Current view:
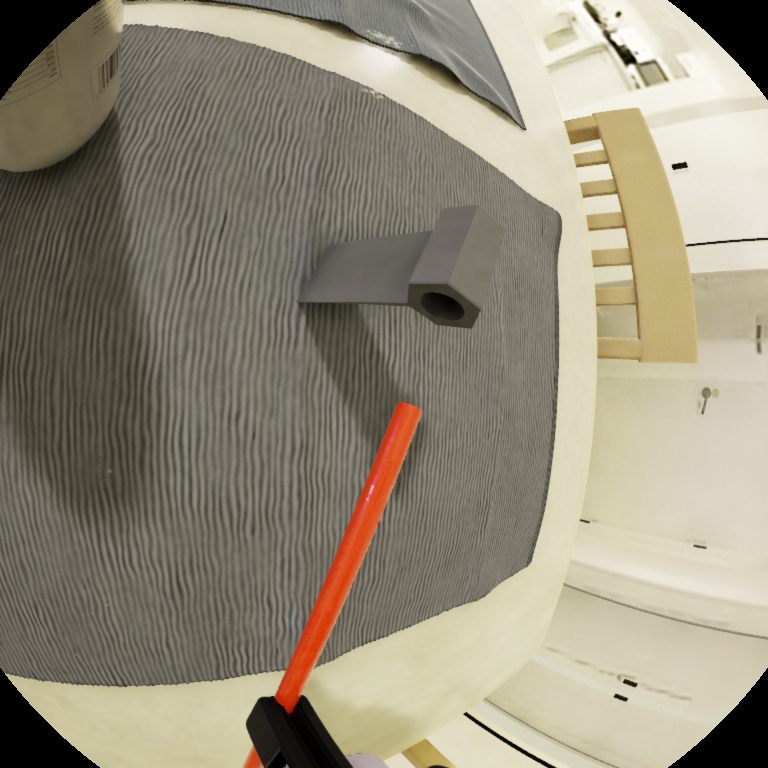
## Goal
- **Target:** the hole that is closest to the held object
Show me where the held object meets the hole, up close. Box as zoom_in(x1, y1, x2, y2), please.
zoom_in(320, 220, 630, 530)
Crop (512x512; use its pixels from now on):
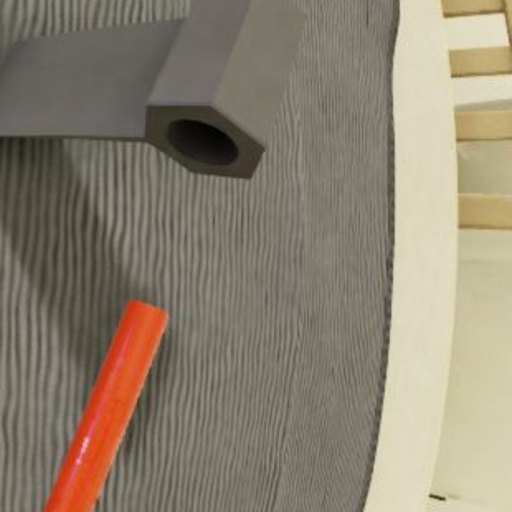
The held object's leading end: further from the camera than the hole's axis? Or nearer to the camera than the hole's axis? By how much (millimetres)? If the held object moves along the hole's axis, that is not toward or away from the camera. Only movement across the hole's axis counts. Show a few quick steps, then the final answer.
Leading end at [148, 309], hole at [201, 143]
Gap along the axis ≈ 26.9 mm
Pushed straight in, it lands at [201, 175]
Its miss has a component of 29.7 px further from the camera
Scale that way ≈ 2.71 px/mm
Offset = 29.7 / 2.71 = 11.0 mm
=> further, 11.0 mm
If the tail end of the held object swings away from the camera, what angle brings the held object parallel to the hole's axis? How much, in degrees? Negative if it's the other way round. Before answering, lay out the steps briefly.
If it were straight, the held object would be seen about 78° from end-on
It's seen about 78° from end-on
Its tail end leans 78 - 78 = 0°
=> 0
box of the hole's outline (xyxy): [164, 119, 238, 165]
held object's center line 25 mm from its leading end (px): [93, 449]
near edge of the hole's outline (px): [208, 124]
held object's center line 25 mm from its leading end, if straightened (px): [91, 448]
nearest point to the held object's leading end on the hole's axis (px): [142, 290]
